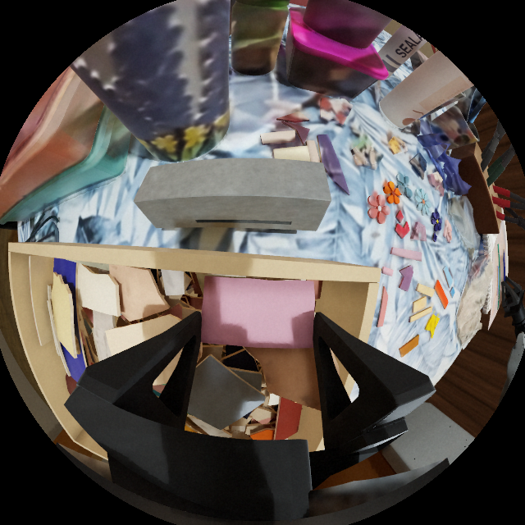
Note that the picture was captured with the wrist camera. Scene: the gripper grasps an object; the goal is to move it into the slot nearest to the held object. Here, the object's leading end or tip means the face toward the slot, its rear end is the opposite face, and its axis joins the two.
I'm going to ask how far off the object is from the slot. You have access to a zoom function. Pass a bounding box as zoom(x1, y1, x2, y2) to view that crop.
zoom(120, 170, 380, 430)
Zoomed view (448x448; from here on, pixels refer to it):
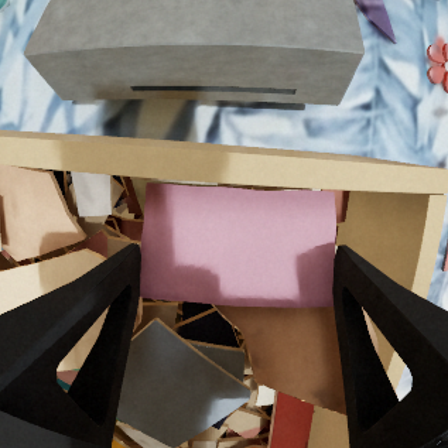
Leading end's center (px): (240, 187)
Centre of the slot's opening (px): (210, 88)
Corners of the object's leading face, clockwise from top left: (146, 182), (334, 190), (331, 191), (148, 183)
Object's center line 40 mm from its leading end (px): (235, 298)
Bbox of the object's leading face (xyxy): [146, 182, 334, 191]
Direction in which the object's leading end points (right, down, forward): [0.04, -0.98, 0.20]
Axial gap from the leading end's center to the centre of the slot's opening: 42.2 mm
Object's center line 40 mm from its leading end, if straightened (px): (234, 301)
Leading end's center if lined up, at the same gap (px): (201, 186)
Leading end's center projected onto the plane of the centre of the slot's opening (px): (245, 88)
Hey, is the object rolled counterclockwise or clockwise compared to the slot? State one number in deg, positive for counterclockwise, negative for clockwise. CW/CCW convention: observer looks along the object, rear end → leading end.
-1
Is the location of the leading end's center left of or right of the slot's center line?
Right
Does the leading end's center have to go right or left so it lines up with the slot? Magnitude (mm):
Left, 14.1 mm
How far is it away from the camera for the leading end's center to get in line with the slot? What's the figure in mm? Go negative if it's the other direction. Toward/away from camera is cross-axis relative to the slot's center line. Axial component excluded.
2.6
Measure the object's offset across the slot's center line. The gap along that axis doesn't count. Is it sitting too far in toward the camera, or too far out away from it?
Too far in toward the camera
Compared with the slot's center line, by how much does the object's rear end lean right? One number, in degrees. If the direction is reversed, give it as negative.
1
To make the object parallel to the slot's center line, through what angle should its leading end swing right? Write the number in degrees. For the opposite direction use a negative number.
1
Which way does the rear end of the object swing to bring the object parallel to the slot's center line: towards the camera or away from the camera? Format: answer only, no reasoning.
Towards
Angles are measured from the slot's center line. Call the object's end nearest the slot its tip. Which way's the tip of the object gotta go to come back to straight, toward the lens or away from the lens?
Away
